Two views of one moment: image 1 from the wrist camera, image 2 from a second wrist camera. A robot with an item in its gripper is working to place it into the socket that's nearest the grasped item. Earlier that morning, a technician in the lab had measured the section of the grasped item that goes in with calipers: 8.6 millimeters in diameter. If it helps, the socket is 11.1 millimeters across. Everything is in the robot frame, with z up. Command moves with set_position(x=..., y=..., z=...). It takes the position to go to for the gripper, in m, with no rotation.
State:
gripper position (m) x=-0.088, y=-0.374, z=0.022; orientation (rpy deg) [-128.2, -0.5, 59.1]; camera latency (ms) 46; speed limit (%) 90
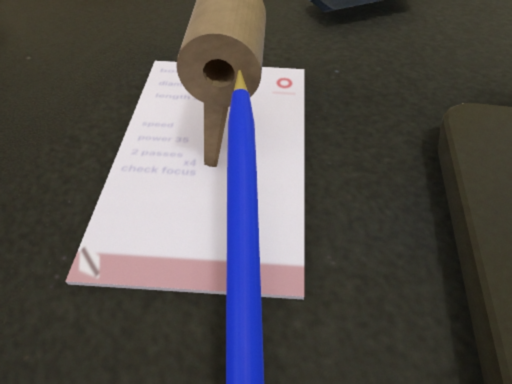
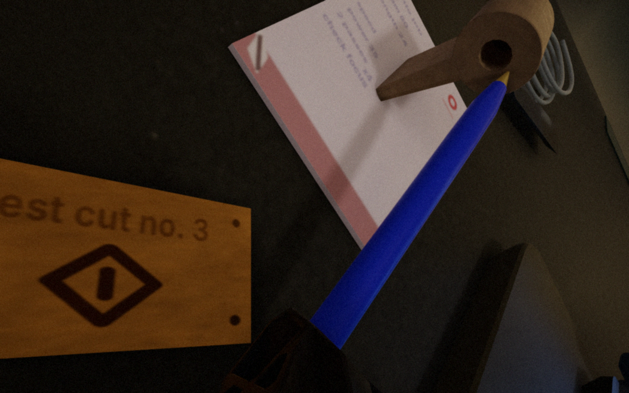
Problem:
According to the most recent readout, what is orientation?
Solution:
[-128.2, -0.5, 59.1]

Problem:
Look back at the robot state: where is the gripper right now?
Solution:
x=-0.088, y=-0.374, z=0.022
